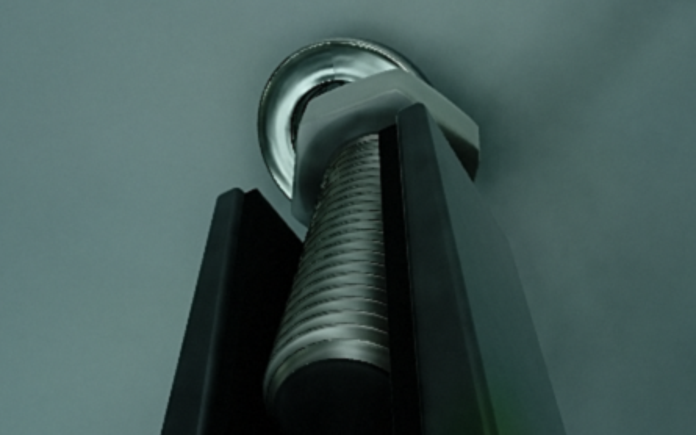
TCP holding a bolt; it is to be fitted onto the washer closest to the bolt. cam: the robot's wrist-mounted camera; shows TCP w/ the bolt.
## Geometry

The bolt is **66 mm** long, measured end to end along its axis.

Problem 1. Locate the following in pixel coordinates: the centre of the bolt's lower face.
[387, 154]
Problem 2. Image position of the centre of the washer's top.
[344, 138]
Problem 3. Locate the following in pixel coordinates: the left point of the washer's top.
[254, 130]
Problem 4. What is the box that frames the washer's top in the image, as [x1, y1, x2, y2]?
[255, 40, 438, 230]
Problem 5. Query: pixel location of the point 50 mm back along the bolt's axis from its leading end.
[359, 326]
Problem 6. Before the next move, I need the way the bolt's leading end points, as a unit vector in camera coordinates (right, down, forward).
[0.06, -0.47, 0.88]
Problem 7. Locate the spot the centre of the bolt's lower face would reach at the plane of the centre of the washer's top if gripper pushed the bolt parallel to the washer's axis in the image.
[397, 147]
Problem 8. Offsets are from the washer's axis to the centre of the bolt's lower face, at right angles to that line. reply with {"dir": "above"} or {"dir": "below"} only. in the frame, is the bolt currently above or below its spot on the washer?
{"dir": "below"}
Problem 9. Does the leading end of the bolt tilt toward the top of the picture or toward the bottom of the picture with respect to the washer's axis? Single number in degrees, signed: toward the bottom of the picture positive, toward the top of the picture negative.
-9
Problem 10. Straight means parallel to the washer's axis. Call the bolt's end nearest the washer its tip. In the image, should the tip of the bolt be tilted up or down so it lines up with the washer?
down
